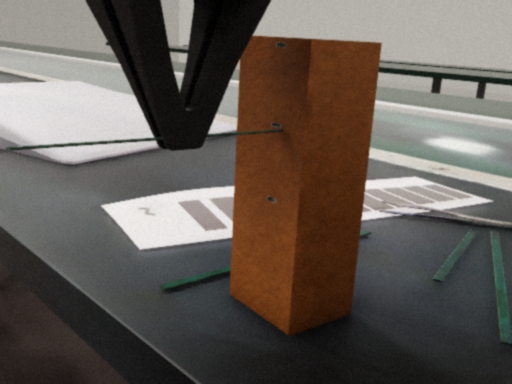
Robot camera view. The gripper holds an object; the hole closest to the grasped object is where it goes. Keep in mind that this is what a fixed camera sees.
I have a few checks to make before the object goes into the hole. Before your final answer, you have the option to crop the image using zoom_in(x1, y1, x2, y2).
zoom_in(230, 70, 330, 170)
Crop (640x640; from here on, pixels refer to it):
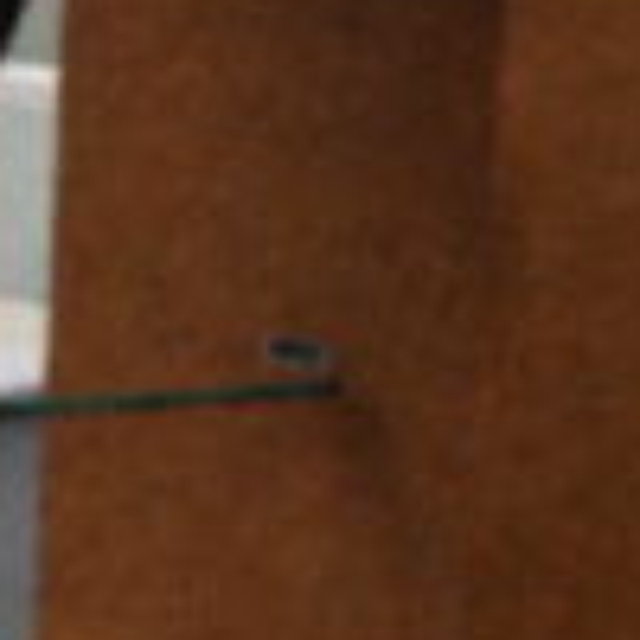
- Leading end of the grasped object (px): [316, 388]
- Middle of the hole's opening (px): [294, 353]
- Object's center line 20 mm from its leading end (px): [72, 405]
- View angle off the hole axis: 51.0°
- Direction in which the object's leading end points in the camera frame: [0.80, -0.12, 0.59]
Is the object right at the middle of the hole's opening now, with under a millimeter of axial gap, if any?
Yes
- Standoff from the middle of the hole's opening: 1 mm
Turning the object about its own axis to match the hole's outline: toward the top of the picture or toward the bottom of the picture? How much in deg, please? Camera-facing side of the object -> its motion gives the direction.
Can't tell exactly from this view: somewhere between 8.0° up and 23.0° down. A closer look or another angle would help.
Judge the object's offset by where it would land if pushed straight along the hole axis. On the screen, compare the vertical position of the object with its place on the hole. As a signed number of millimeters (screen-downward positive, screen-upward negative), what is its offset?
+2 mm
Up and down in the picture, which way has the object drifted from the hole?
Down
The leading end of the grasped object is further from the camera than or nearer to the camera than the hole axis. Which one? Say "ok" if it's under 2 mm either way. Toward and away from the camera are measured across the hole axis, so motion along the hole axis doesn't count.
Nearer
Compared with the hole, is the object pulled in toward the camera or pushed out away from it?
Pulled in
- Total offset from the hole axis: 4 mm
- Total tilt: 0.4°
